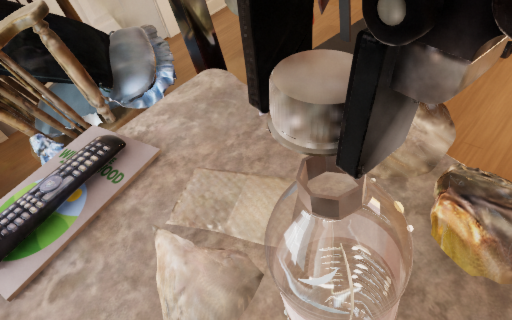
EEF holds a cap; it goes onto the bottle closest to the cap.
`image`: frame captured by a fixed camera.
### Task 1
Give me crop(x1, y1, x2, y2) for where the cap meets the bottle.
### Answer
crop(230, 60, 440, 270)
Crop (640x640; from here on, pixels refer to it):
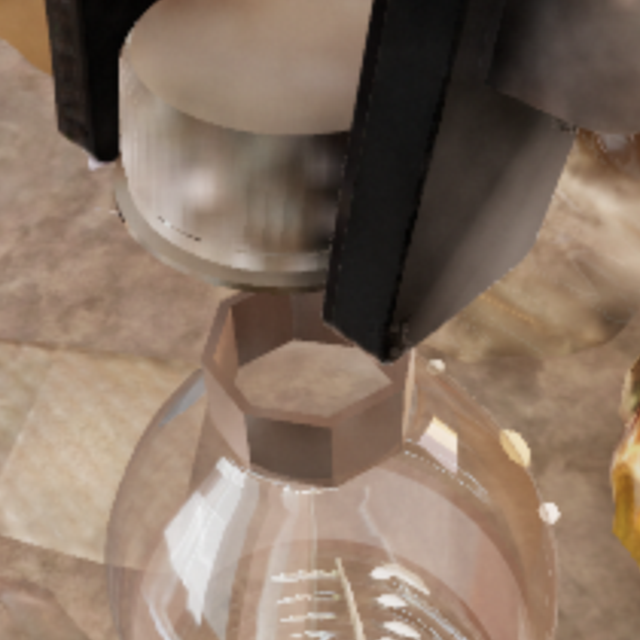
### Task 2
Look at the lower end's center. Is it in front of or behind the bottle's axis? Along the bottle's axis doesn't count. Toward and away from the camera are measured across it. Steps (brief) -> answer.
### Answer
Lower end at (271, 185), bottle at (307, 342)
Gap along the axis ≈ 25.1 mm
Pushed straight on, it lands at (285, 352)
Its miss has a component of 9.2 px toward the viewer
Scale that way ≈ 6.66 px/mm
Offset = 9.2 / 6.66 = 1.4 mm
Answer: in front
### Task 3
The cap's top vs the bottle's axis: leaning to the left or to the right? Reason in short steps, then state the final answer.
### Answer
Lower end at (271, 185)
10 mm back along its center line: (279, 97)
If it were straight, that would be at (264, 100)
The difference has a component of 15.4 px to the right
At about 11.37 px/mm, that's 15.4 / 11.37 = 1.4 mm
Its top leans asin(1.4 / 10) = 8° that way, so its lower end points to the left
Answer: right
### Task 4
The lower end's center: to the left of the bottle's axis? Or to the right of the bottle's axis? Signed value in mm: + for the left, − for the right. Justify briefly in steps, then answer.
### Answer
Lower end at (271, 185), bottle at (307, 342)
Gap along the axis ≈ 25.1 mm
Pushed straight on, it lands at (285, 352)
Its miss has a component of 22.0 px to the left
Scale that way ≈ 8.95 px/mm
Offset = 22.0 / 8.95 = 2.5 mm
Answer: 2.5
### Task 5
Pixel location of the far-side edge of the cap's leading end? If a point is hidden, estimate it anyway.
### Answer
(265, 95)
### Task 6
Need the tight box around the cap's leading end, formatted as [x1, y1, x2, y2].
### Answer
[113, 95, 436, 296]
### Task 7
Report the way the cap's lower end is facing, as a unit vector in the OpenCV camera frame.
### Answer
[0.06, 0.70, 0.71]
